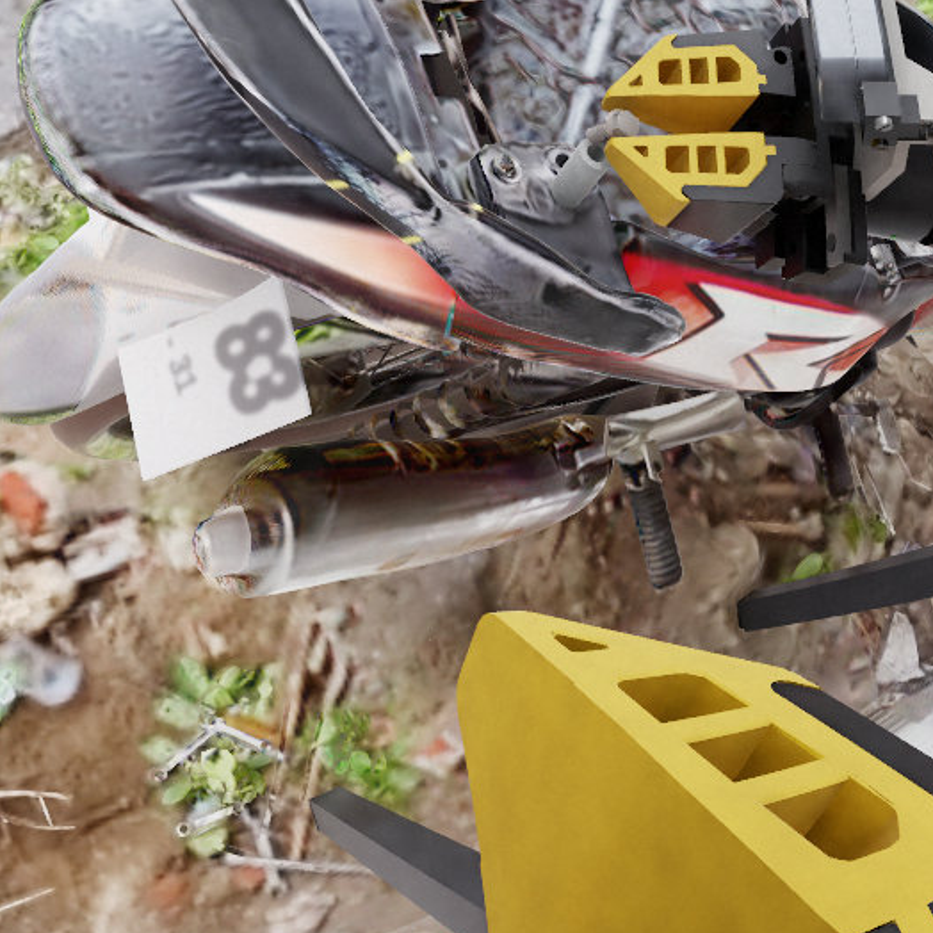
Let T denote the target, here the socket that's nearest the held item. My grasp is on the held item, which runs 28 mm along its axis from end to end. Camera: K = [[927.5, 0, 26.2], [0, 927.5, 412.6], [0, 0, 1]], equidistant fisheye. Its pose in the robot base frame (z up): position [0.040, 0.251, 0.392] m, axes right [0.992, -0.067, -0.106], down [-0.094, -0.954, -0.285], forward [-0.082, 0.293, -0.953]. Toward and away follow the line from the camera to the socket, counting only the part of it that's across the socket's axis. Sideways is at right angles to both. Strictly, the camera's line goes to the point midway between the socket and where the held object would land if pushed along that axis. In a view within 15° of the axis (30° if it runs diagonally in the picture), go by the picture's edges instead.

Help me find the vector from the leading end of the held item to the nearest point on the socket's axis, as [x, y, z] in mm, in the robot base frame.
[0.2, -7.1, 0.0]
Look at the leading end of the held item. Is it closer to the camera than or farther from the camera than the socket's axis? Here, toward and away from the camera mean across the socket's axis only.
Farther
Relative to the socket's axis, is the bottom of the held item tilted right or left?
Left
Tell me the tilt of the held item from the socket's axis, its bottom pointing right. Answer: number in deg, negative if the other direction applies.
-18.5
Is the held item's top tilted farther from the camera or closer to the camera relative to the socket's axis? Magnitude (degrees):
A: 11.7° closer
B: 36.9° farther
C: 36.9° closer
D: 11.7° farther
A
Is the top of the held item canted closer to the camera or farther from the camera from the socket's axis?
Closer
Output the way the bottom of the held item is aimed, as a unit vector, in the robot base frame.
[-0.06, 0.37, -0.93]
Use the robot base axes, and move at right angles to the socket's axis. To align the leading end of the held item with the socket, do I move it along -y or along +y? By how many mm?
7.1 mm -y
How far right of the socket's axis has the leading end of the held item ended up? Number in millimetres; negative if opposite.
-5.5
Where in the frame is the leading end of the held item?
(591, 136)
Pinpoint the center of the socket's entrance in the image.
(595, 153)
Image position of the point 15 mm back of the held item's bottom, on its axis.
(611, 129)
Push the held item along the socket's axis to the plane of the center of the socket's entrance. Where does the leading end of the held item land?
(589, 138)
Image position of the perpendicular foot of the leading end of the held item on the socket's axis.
(597, 151)
